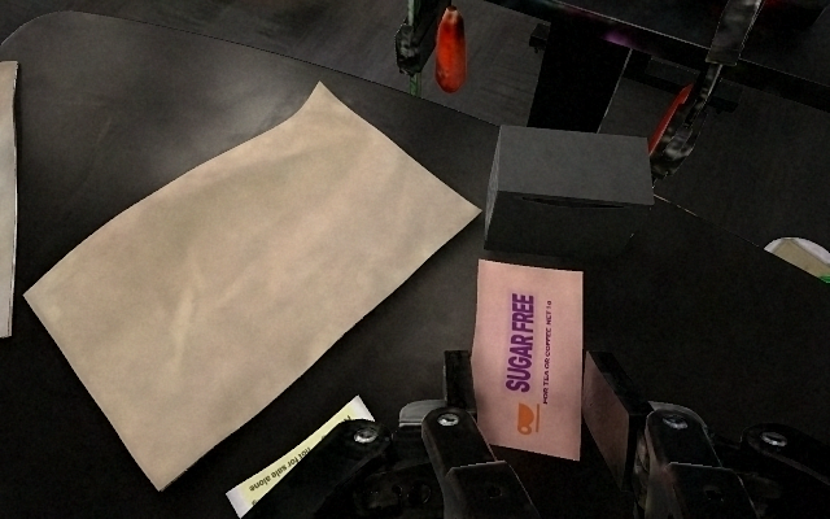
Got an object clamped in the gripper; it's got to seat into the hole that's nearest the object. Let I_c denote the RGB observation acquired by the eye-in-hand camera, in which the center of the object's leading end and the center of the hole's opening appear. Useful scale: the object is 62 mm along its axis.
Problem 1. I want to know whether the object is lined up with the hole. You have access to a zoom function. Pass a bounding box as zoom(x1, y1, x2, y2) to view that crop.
zoom(310, 90, 710, 490)
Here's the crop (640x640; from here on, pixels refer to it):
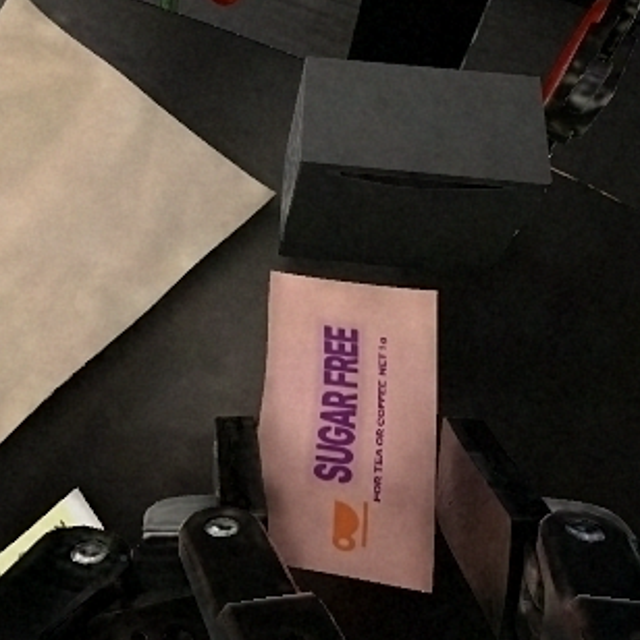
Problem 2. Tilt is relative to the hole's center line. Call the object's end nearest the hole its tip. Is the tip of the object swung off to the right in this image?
Yes.
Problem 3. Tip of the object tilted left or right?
Right
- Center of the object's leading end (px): (352, 281)
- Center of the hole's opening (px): (419, 183)
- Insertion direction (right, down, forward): [0.11, -0.88, 0.47]
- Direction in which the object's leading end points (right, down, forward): [0.13, -0.88, 0.45]
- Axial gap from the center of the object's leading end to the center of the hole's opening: 26.8 mm
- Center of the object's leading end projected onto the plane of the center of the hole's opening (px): (354, 178)
